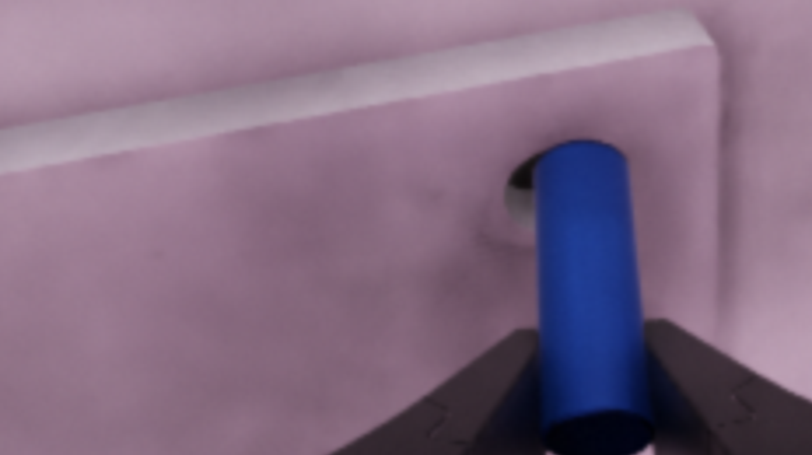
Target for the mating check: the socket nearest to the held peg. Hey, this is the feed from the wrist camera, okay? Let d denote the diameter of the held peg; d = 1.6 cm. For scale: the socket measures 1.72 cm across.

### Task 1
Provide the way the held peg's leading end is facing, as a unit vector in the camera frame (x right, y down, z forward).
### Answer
[-0.04, -0.80, 0.61]

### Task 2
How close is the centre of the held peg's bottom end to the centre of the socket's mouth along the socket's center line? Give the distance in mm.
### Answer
7.1 mm

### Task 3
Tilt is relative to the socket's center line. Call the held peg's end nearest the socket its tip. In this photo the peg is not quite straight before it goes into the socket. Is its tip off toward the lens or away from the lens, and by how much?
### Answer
Toward the lens, 11°

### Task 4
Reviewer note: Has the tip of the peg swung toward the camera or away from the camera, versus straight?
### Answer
The tip has swung 11° toward the camera.

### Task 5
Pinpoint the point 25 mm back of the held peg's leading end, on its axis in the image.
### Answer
[589, 292]

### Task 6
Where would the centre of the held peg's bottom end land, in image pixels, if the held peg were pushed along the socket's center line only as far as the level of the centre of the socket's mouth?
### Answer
[571, 147]

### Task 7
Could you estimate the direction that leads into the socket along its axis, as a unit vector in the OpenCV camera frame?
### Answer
[-0.23, -0.60, 0.77]

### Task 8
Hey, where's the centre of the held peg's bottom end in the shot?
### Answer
[581, 170]

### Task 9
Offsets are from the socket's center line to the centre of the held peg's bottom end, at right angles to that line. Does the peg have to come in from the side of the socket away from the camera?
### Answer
No

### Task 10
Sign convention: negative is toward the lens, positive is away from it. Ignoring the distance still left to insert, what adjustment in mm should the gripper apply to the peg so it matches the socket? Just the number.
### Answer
7.2

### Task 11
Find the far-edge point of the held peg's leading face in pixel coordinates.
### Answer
[595, 199]

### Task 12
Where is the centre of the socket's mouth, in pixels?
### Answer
[553, 192]
